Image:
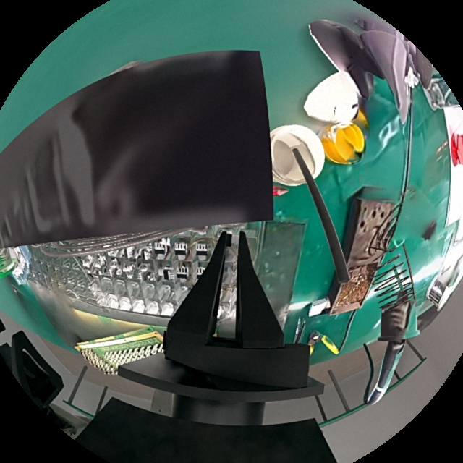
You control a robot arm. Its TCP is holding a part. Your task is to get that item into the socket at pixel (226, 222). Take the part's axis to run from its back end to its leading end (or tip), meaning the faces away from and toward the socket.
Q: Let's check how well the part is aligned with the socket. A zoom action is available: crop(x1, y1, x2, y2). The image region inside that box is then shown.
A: crop(180, 190, 280, 290)
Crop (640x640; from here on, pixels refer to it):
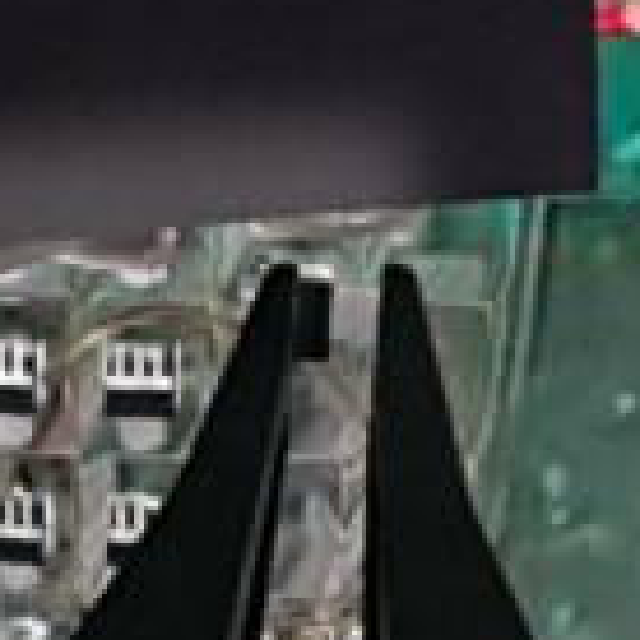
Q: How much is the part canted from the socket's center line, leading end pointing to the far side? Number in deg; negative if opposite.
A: 9.5
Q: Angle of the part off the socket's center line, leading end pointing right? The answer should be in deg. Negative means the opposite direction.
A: 3.3
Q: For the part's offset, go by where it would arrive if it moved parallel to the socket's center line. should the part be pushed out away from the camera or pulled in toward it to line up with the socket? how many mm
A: pulled in toward the camera, 9 mm
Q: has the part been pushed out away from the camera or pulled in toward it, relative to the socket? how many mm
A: pushed out away from the camera, 9 mm
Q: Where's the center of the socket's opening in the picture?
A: (300, 209)
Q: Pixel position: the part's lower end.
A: (313, 303)
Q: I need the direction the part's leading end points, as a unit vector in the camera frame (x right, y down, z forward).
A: [0.02, -0.17, 0.98]
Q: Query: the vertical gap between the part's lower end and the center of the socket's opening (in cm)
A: 1.2
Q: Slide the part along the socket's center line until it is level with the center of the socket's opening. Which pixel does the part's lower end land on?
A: (308, 271)
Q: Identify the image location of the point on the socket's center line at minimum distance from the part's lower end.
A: (304, 237)
